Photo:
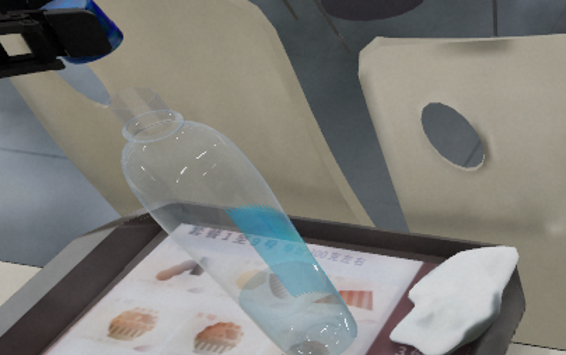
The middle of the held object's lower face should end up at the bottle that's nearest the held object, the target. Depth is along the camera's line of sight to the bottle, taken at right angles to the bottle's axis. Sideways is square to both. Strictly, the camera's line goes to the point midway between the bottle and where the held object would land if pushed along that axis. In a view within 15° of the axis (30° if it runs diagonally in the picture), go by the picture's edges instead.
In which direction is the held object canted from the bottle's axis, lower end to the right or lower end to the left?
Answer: Right
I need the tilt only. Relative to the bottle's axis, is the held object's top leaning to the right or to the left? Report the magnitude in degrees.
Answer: Left, 7°
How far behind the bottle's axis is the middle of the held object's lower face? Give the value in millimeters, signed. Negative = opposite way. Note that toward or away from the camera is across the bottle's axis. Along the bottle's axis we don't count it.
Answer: 7
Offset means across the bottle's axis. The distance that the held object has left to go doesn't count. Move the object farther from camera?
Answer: No
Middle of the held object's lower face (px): (94, 46)
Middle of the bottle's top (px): (131, 97)
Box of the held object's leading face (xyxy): [64, 29, 124, 64]
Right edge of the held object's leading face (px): (122, 32)
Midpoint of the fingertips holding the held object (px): (89, 17)
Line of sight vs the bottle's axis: 69°
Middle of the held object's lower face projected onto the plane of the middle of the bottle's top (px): (130, 92)
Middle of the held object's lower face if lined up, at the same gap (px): (95, 52)
